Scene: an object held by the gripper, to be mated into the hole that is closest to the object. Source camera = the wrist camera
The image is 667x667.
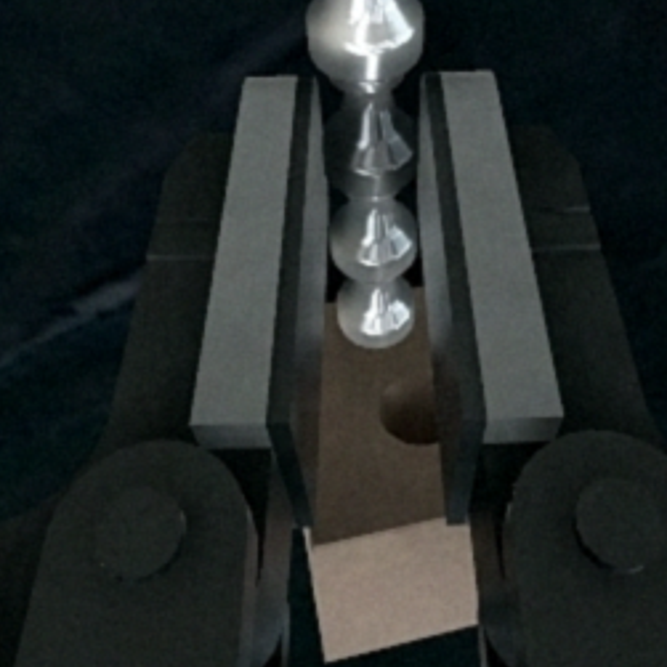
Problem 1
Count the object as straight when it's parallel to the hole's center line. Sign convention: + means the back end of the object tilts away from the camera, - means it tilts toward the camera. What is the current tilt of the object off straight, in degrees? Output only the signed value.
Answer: -12
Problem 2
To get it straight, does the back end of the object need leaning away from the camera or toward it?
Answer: Away from the camera
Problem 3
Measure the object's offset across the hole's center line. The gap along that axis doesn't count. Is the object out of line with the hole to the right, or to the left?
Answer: left
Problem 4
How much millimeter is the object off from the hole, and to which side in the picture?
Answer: 6.6 mm to the left
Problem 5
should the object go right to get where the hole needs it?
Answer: yes
